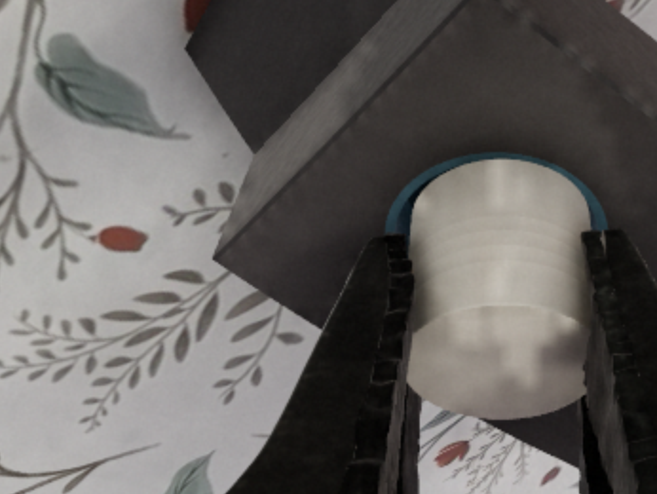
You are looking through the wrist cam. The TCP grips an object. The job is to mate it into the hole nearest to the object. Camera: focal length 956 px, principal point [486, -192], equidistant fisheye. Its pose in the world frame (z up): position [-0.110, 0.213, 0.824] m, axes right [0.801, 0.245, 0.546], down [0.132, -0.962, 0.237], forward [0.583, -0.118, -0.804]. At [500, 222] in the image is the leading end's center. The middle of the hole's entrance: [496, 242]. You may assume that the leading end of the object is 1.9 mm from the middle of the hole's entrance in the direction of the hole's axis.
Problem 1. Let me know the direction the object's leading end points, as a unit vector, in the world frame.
[0.50, 0.23, -0.84]
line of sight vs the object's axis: 45.4 degrees
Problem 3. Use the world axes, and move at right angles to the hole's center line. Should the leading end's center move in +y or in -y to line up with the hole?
-y
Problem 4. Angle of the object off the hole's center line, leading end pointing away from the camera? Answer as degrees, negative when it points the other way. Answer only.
-7.3
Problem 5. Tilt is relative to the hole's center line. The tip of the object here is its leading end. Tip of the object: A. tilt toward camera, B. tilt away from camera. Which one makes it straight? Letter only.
B
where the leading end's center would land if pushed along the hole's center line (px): [500, 212]
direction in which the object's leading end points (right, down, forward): [0.00, -0.35, 0.94]
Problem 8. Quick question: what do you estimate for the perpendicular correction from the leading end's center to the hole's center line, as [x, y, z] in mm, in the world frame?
[0.8, -4.4, 0.0]
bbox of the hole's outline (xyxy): [394, 161, 598, 313]
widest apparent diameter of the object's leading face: 178 px
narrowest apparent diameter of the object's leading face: 121 px
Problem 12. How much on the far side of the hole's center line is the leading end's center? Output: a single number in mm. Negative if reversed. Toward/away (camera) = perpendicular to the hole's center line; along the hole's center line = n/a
-4
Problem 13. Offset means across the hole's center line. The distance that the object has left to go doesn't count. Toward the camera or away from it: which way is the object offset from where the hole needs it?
Toward
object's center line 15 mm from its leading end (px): [502, 325]
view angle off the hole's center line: 39.3 degrees
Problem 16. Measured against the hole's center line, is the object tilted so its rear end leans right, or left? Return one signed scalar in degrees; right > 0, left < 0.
0.9
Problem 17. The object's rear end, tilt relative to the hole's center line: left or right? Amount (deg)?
0.9 degrees right
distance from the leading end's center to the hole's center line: 5 mm
